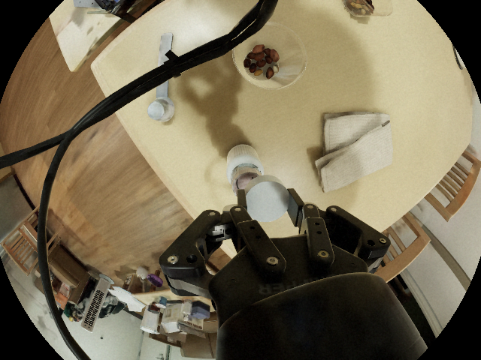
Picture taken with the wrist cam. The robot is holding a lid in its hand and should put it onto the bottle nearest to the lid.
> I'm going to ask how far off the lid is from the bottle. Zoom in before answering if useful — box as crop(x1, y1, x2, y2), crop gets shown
crop(210, 120, 320, 230)
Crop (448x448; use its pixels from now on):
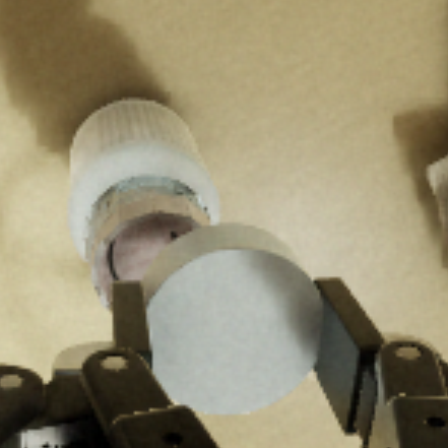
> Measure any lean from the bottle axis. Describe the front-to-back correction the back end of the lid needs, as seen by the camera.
Leaning away from the camera
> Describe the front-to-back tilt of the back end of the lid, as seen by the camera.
Leaning toward the camera
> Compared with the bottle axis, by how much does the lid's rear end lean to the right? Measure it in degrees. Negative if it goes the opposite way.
-0.5
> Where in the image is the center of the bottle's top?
(158, 272)
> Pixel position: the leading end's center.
(224, 306)
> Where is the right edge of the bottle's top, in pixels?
(223, 254)
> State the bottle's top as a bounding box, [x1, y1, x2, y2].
[91, 211, 225, 328]
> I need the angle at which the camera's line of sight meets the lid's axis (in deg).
26.9
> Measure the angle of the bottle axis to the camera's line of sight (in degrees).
29.9
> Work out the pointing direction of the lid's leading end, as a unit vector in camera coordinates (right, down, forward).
[-0.02, -0.35, 0.94]
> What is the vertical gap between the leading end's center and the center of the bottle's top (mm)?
26.0
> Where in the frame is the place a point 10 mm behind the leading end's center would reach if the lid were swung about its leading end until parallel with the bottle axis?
(231, 328)
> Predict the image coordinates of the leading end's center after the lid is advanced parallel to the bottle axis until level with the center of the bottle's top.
(207, 257)
